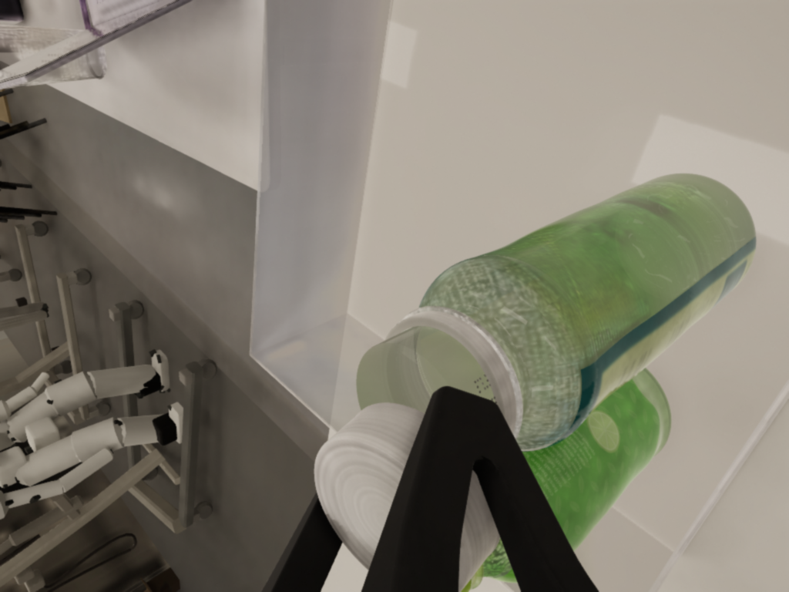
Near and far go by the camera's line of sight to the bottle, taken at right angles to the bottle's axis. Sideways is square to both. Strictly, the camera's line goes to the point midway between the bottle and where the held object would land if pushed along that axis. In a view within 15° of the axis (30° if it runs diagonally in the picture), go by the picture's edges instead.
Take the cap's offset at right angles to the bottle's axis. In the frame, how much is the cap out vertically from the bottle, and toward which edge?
14.3 mm, toward the bottom edge
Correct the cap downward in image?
No
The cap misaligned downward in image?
Yes
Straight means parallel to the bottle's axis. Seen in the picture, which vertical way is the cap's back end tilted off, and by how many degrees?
Down, 7°
